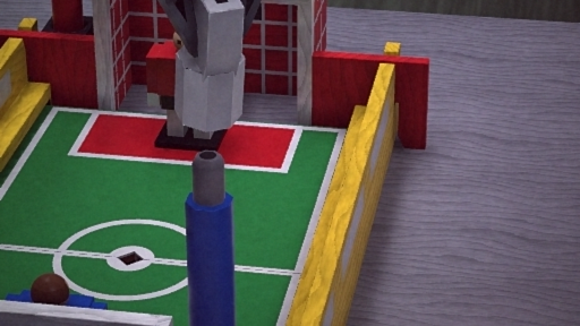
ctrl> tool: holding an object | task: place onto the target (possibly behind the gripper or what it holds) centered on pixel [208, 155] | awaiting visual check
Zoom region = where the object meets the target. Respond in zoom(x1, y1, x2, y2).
zoom(140, 0, 330, 190)
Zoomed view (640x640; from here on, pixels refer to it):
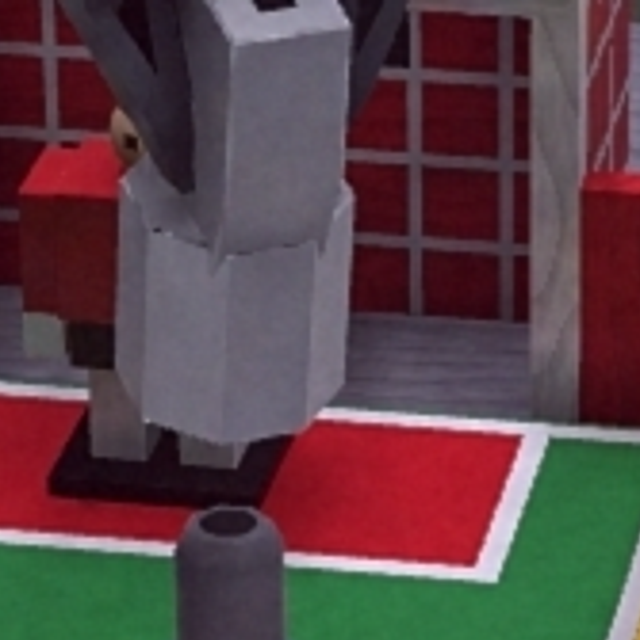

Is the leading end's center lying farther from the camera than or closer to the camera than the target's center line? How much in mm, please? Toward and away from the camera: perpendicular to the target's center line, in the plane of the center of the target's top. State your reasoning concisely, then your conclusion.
Leading end at [229, 378], target at [228, 522]
Gap along the axis ≈ 12.8 mm
Pushed straight on, it lands at [233, 526]
Its miss has a component of 3.7 px closer to the camera
Scale that way ≈ 6.11 px/mm
Offset = 3.7 / 6.11 = 0.6 mm
Answer: closer, 0.6 mm

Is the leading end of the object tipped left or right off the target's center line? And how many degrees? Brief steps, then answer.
Leading end at [229, 378]
30 mm back along its center line: [243, 50]
If it were straight, that would be at [219, 15]
The difference has a component of 22.5 px right
At about 13.73 px/mm, that's 22.5 / 13.73 = 1.6 mm
Its tail end leans asin(1.6 / 30) = 3° that way, so its leading end points left
Answer: left, 3°

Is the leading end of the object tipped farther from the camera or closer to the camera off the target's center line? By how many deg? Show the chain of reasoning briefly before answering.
Leading end at [229, 378]
30 mm back along its center line: [243, 50]
If it were straight, that would be at [219, 15]
The difference has a component of 29.3 px closer to the camera
At about 5.44 px/mm, that's 29.3 / 5.44 = 5.4 mm
Its tail end leans asin(5.4 / 30) = 10° that way, so its leading end points farther from the camera
Answer: farther, 10°

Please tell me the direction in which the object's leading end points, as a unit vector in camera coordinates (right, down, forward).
[-0.06, 0.78, 0.62]
